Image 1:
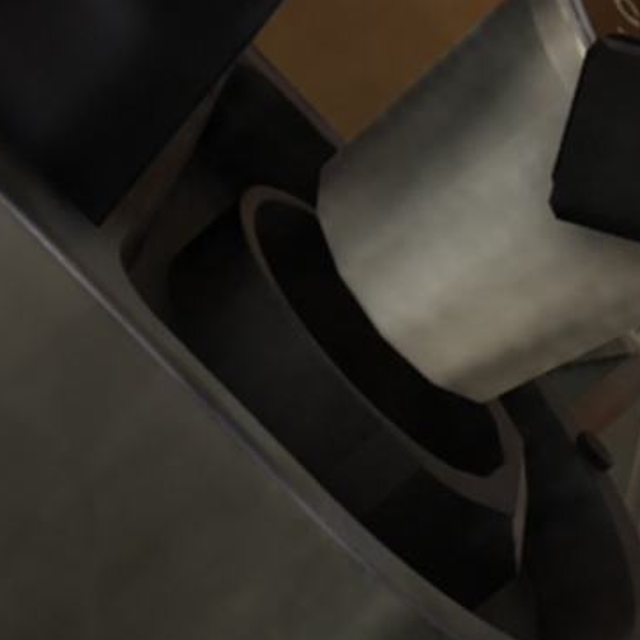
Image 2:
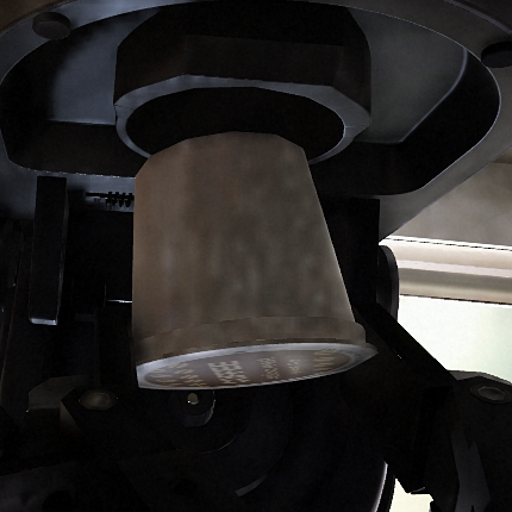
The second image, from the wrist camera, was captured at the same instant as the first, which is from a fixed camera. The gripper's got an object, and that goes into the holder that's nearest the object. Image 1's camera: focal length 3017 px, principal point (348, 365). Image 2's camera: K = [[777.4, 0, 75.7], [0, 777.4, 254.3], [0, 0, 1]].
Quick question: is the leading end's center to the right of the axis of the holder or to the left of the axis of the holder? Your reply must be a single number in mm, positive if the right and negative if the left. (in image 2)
-3
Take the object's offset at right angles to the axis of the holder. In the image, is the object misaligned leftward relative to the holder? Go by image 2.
Yes
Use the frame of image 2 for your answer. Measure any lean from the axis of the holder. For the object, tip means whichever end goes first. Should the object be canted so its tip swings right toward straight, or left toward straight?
Right
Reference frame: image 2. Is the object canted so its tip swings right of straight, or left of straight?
Left
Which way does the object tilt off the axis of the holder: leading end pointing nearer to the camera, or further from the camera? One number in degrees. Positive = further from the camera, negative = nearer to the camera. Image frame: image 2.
2
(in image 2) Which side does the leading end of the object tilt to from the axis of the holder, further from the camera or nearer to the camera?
further
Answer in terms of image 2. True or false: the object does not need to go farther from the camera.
True
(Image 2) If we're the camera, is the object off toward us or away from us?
away from us
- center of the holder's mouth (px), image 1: (379, 338)
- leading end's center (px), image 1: (410, 282)
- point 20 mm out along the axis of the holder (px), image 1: (495, 239)
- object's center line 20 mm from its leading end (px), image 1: (531, 196)
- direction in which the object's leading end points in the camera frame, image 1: [-0.74, 0.52, 0.42]
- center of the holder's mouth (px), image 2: (232, 132)
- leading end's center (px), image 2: (219, 168)
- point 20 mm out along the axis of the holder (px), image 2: (229, 220)
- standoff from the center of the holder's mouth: 8 mm
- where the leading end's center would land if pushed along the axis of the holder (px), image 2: (220, 136)
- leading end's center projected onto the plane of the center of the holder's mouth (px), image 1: (367, 319)
